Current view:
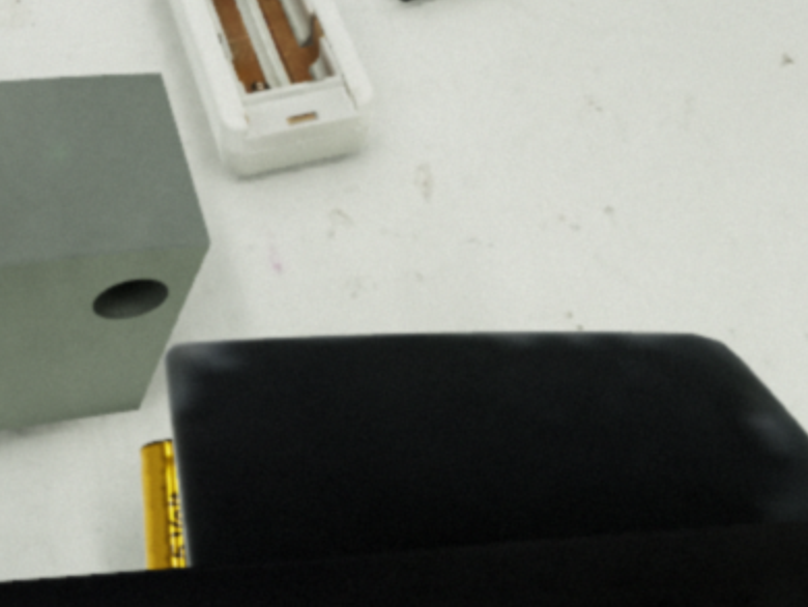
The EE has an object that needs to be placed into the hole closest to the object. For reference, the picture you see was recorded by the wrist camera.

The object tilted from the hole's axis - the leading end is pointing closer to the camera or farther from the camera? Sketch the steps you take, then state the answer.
If it were straight, the object would be seen about 70° from end-on
It's seen about 76° from end-on
Its back end leans 76 - 70 = 6° farther from the camera, so its leading end points closer to the camera
So: closer
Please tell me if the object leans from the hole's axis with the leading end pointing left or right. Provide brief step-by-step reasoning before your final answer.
Leading end at (170, 445)
10 mm back along its center line: (174, 506)
If it were straight, that would be at (185, 503)
The difference has a component of 12.0 px left
At about 6.31 px/mm, that's 12.0 / 6.31 = 1.9 mm
Its back end leans asin(1.9 / 10) = 11° that way, so its leading end points right
So: right
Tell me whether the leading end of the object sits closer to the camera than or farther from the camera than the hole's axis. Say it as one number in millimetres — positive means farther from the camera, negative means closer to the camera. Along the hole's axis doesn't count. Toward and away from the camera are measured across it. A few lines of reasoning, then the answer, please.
Leading end at (170, 445), hole at (130, 299)
Gap along the axis ≈ 26.3 mm
Pushed straight in, it lands at (135, 305)
Its miss has a component of 6.8 px farther from the camera
Scale that way ≈ 2.77 px/mm
Offset = 6.8 / 2.77 = 2.5 mm
So: +2.5
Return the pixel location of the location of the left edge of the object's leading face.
(139, 448)
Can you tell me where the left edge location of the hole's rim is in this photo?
(92, 309)
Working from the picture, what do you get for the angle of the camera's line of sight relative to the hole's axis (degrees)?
62 deg
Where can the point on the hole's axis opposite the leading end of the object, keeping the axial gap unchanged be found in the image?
(166, 441)
